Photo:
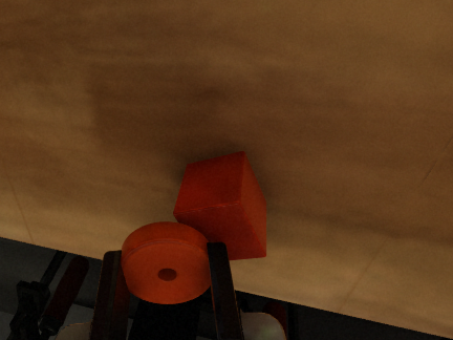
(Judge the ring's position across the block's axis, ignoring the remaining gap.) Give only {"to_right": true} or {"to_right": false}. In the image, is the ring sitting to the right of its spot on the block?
{"to_right": false}
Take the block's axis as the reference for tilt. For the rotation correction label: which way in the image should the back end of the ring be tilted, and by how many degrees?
Left, 12°
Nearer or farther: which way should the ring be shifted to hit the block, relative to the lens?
Nearer
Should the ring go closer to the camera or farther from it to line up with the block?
Closer
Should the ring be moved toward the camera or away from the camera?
toward the camera
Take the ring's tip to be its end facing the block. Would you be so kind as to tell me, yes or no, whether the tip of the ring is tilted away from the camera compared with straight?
Yes
